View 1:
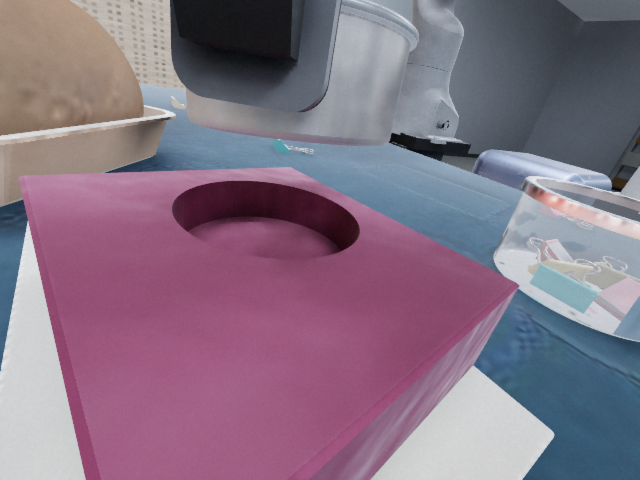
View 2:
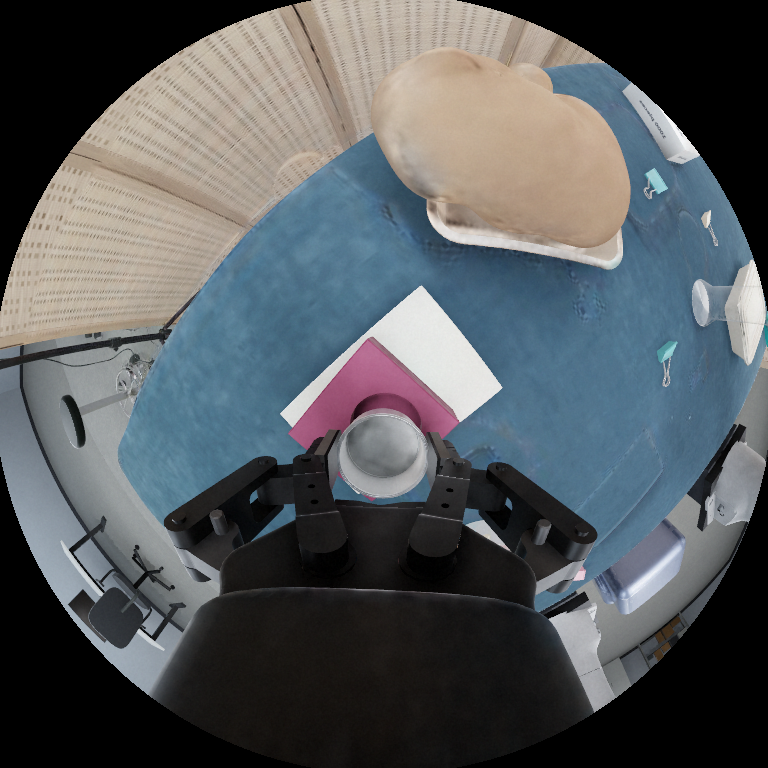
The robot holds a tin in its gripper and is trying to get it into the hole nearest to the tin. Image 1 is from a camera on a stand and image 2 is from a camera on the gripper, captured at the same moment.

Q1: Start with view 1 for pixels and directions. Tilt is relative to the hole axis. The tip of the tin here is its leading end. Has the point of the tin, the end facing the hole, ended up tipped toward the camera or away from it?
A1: Toward the camera
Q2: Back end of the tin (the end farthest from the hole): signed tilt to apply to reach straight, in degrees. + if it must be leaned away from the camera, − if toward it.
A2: -5°
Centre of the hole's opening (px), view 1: (271, 211)
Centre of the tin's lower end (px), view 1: (292, 132)
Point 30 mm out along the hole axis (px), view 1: (287, 92)
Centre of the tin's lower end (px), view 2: (383, 444)
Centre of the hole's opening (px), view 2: (385, 427)
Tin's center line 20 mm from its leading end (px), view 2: (382, 457)
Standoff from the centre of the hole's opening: 0.0215 m
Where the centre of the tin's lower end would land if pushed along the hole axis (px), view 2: (385, 431)
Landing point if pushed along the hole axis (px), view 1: (280, 213)
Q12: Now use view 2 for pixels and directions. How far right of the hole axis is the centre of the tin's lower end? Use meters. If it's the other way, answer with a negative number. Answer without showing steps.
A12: 0.0005
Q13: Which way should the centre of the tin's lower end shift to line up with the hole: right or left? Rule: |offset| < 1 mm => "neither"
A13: neither
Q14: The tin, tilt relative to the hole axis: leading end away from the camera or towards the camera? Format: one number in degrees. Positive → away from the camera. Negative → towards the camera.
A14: 5
